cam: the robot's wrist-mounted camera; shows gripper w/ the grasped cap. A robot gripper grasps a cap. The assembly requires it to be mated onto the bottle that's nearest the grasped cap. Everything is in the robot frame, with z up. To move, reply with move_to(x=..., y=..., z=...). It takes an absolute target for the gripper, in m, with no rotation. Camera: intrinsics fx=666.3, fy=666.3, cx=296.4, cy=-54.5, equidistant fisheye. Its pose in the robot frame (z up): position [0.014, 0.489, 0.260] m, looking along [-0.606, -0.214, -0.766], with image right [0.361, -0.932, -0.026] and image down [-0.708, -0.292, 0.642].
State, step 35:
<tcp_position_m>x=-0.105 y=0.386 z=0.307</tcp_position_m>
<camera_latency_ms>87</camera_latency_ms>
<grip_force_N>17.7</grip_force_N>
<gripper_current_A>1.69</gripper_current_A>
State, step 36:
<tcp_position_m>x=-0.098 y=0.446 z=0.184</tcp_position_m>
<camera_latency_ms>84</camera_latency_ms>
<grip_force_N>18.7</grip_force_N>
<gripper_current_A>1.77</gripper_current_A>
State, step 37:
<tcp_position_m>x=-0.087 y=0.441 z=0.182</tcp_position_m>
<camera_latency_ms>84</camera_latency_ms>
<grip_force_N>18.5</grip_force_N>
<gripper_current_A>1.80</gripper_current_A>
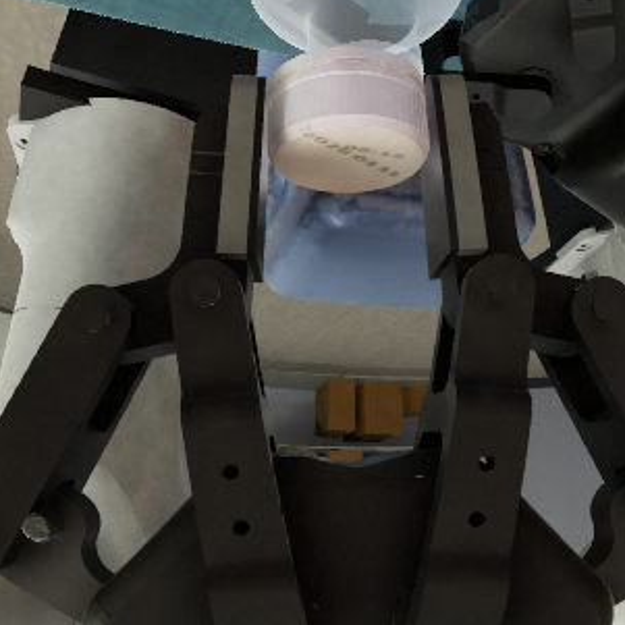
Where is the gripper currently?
x=-0.087 y=0.441 z=0.182
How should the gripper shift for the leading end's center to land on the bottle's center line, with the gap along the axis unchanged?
move_to(x=-0.085, y=0.437, z=0.182)
